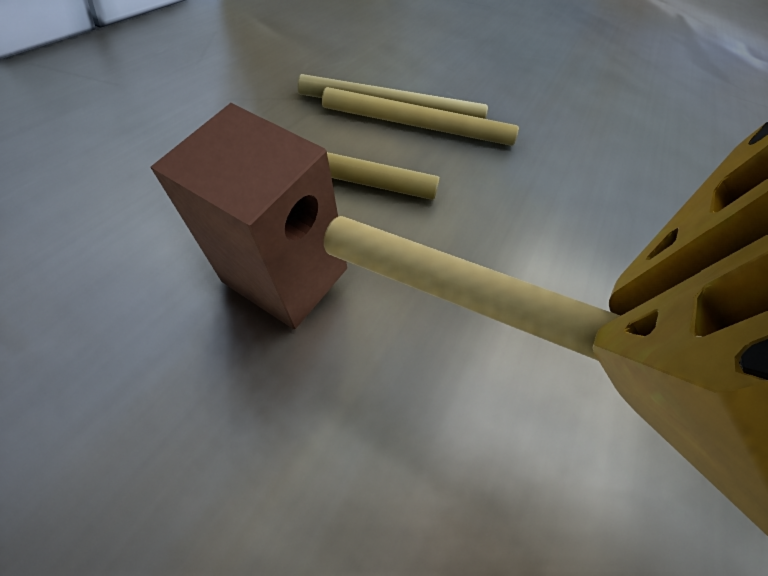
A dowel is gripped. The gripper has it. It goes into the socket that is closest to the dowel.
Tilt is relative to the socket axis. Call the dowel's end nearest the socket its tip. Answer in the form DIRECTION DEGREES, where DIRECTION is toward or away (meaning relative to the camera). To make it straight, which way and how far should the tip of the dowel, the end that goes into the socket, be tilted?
toward 1.7
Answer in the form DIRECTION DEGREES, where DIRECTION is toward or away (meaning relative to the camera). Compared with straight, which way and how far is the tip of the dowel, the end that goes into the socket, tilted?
away 1.7
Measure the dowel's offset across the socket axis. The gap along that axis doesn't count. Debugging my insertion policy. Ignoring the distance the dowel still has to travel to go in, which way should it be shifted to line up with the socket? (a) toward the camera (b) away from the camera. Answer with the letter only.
a
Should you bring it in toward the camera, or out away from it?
In toward the camera
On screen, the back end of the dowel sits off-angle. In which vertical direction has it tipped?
Up
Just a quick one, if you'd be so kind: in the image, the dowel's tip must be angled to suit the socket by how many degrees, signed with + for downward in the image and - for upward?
-7.5°
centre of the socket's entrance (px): [302, 218]
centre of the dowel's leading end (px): [333, 234]
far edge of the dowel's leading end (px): [342, 239]
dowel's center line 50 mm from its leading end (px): [551, 316]
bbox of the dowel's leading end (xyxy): [322, 215, 344, 253]
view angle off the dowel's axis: 62.0 degrees
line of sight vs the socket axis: 59.3 degrees
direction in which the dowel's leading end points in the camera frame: [-0.87, -0.35, 0.34]
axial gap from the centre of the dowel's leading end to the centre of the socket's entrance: 8.4 mm
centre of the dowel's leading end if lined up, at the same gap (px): [330, 234]
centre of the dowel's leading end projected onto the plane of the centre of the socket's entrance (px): [305, 218]
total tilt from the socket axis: 7.7 degrees
